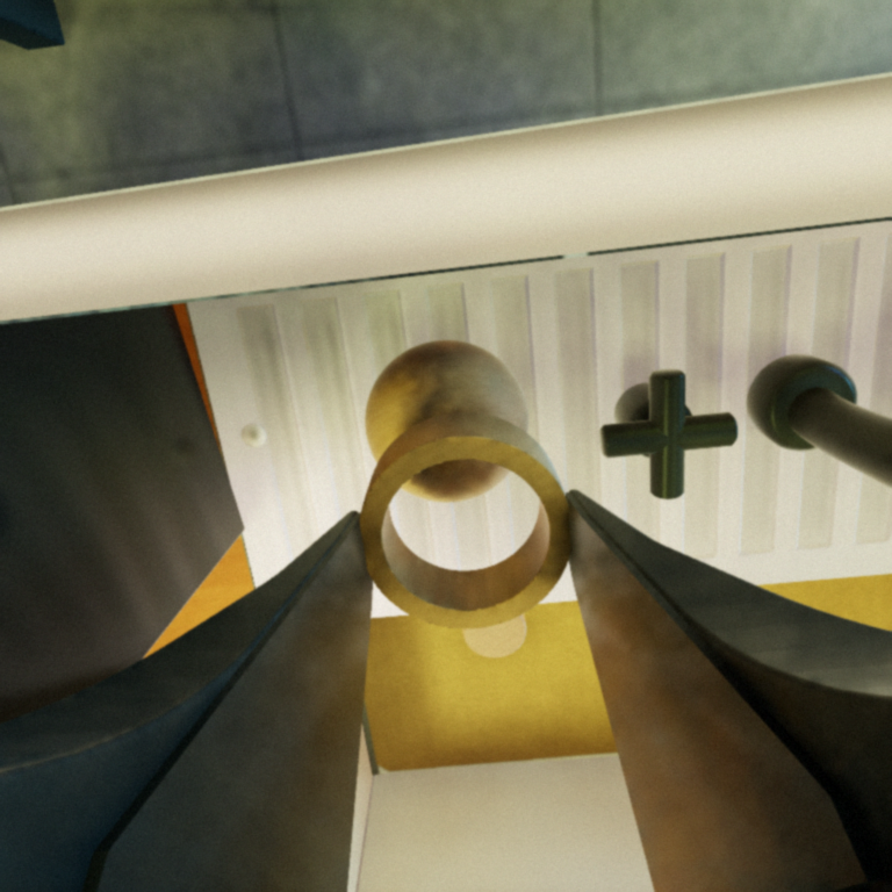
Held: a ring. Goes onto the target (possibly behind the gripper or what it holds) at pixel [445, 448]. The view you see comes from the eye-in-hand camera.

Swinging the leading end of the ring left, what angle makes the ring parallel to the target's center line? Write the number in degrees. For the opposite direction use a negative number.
0

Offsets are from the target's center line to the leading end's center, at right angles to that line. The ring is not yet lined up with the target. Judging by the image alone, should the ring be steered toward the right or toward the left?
Toward the left

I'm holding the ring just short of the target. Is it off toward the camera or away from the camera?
It's off away from the camera.

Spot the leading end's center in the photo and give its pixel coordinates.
[464, 504]

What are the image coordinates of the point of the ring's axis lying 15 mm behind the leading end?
[465, 537]

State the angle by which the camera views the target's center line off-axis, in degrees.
20°

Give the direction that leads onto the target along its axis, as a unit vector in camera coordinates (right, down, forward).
[0.01, -0.33, 0.94]

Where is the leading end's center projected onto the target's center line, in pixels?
[444, 464]

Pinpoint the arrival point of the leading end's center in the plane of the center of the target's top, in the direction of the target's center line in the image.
[463, 486]

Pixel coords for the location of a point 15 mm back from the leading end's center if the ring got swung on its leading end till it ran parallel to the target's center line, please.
[465, 537]
